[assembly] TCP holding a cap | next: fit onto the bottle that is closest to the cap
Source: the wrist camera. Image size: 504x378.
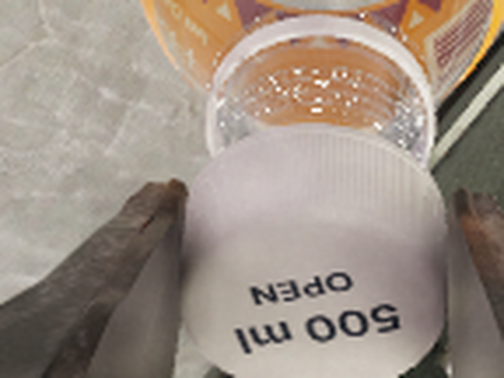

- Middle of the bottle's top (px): (315, 191)
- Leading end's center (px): (315, 224)
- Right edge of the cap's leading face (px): (445, 228)
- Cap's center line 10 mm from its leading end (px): (313, 287)
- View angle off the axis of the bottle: 38°
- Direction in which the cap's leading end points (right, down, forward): [0.02, -0.64, 0.77]
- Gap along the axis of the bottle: 6.6 mm
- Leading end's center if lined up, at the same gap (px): (314, 226)
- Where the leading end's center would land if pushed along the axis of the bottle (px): (316, 189)
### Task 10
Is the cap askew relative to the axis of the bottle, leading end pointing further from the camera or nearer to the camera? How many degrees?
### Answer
4° nearer
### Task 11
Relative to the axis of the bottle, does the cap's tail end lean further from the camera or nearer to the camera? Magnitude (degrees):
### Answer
4° further
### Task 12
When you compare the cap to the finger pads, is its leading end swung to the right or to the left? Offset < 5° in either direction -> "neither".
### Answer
neither
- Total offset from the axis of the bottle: 0.2 mm
